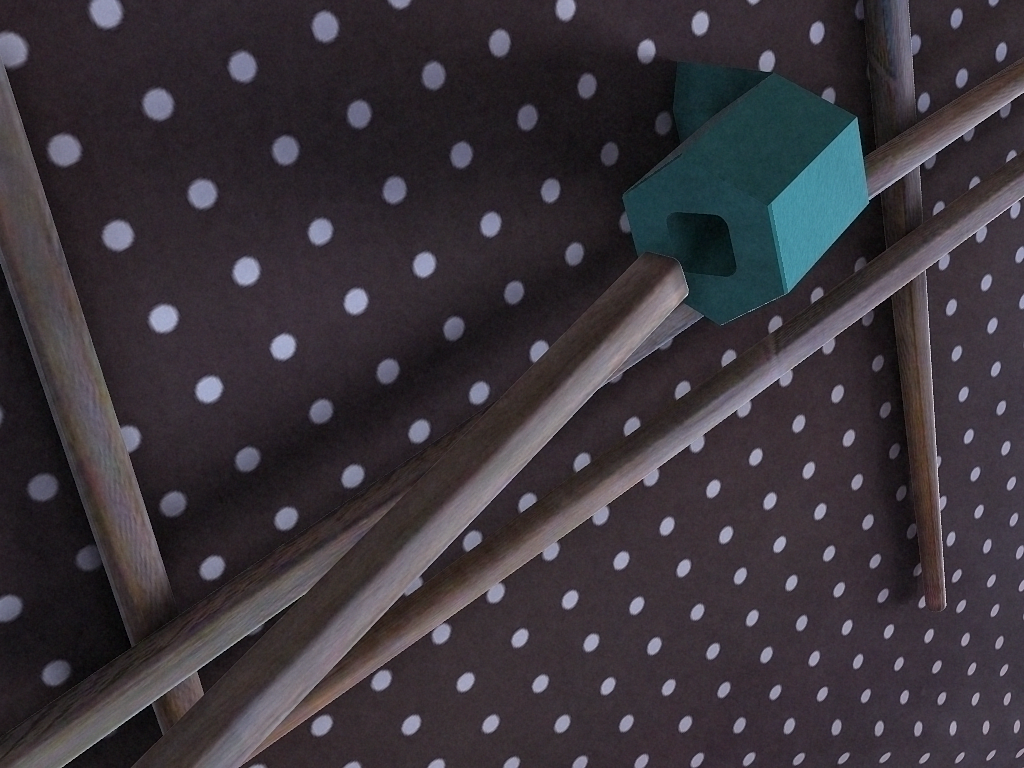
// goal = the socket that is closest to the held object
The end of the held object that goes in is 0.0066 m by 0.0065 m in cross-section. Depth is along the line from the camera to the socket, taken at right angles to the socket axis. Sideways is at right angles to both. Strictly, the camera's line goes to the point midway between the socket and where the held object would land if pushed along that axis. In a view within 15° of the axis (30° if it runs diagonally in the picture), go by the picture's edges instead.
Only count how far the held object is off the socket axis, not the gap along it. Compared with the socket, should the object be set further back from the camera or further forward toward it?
Further back

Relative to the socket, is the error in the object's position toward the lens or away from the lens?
Toward the lens

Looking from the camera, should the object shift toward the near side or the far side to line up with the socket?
Far side

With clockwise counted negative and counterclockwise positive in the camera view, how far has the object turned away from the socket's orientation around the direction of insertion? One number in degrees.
-3°

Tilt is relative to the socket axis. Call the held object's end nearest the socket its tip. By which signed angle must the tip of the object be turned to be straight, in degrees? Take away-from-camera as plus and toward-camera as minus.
+10°

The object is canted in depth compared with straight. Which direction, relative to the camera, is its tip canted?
Toward the camera
